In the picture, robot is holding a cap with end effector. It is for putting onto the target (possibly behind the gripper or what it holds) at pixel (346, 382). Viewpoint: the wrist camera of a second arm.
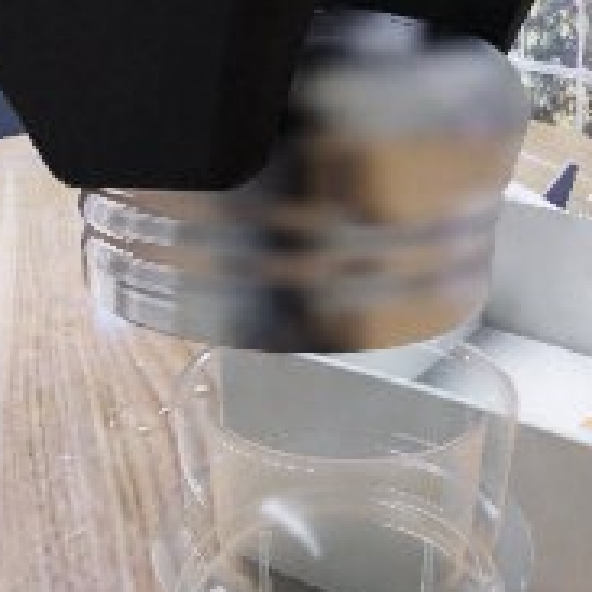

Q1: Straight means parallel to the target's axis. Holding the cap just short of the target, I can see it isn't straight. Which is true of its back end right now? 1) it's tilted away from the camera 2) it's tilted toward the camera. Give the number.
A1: 2
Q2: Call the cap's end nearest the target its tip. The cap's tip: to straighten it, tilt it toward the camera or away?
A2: Toward, by 4°.
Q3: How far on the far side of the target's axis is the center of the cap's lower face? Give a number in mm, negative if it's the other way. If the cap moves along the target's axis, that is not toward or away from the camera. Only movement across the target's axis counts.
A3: +2.3
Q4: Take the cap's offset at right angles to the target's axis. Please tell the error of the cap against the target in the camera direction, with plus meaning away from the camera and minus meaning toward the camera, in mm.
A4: +2.3 mm
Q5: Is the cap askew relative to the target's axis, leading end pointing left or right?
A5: left
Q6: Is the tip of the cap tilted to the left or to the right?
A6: The tip is tilted to the left.
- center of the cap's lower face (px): [286, 260]
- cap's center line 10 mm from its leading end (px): [294, 145]
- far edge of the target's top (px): [341, 316]
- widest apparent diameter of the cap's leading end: 405 px
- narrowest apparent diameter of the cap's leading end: 153 px
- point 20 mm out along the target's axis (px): [350, 153]
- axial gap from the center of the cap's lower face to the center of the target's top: 10.4 mm
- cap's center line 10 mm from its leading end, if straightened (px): [284, 144]
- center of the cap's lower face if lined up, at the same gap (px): [348, 269]
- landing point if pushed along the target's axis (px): [289, 370]
